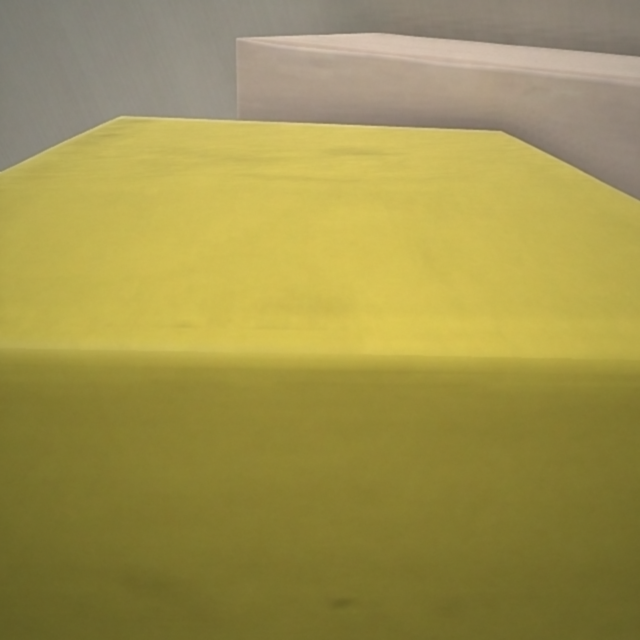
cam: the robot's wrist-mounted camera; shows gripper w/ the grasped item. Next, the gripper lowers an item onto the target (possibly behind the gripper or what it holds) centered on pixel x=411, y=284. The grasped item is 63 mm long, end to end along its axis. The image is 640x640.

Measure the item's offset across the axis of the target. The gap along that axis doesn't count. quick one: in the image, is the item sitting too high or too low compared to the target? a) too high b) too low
a
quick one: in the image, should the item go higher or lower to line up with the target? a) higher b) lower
b
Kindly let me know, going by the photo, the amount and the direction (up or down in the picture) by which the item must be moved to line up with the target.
Down, 2.2 mm
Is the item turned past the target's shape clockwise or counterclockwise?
counterclockwise
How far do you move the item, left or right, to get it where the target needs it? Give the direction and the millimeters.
14.5 mm right
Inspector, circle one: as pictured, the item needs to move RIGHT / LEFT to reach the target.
Right
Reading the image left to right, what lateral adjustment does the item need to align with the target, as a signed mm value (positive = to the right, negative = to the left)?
+14.5 mm
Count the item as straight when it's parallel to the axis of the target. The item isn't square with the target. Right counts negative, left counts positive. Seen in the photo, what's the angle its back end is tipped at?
-26.2°
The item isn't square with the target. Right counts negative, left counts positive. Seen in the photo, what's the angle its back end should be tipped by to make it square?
26.2°
